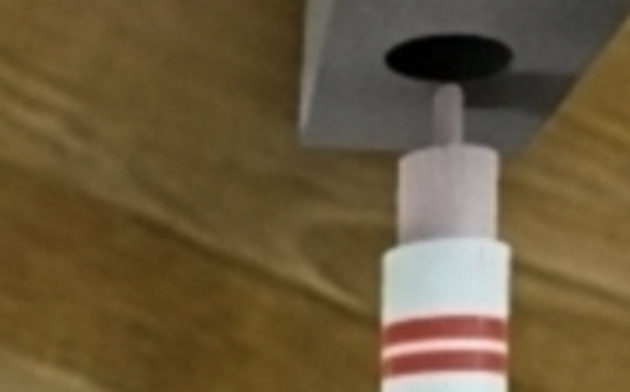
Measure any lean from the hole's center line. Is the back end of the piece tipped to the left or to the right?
right
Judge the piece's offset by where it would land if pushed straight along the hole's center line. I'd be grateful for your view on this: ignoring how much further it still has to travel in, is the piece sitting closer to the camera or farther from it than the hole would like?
farther
